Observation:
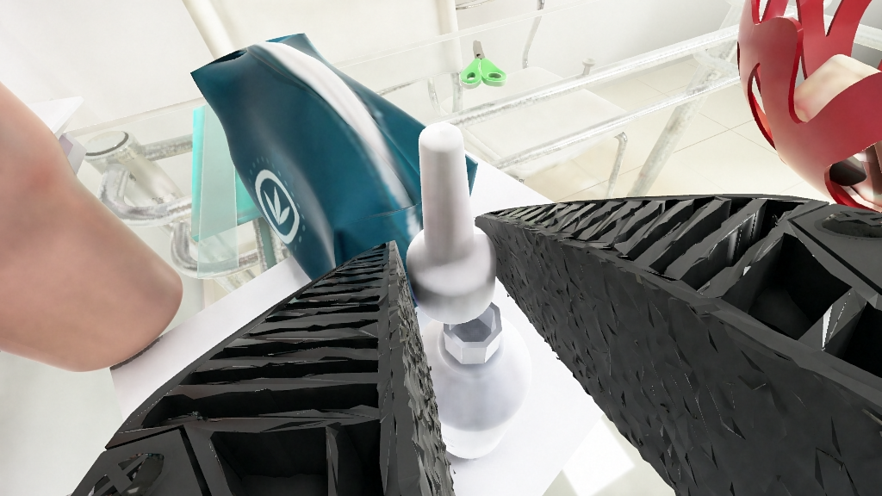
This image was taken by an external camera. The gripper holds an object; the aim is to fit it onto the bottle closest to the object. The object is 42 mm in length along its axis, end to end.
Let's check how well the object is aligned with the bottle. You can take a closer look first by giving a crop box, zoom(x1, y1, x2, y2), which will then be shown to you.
zoom(280, 20, 660, 400)
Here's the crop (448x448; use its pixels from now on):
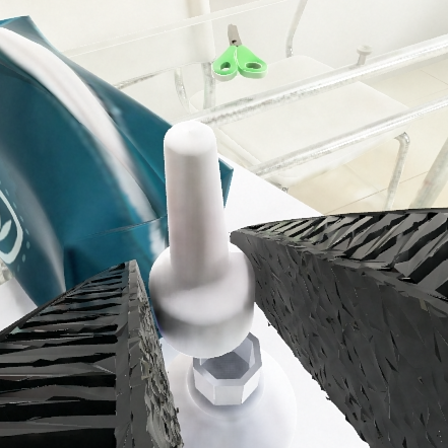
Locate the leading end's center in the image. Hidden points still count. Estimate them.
(204, 315)
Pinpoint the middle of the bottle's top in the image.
(226, 353)
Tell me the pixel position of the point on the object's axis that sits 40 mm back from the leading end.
(190, 148)
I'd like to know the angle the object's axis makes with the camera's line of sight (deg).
30 deg
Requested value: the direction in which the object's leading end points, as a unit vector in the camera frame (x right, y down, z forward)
[0.07, 0.60, 0.80]
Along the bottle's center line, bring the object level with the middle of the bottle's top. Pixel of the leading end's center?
(205, 328)
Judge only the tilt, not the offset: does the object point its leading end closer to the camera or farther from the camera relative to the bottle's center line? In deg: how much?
0 deg
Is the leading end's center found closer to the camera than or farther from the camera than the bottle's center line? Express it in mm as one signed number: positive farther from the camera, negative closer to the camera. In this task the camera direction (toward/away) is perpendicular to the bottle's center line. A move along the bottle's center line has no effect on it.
5.7
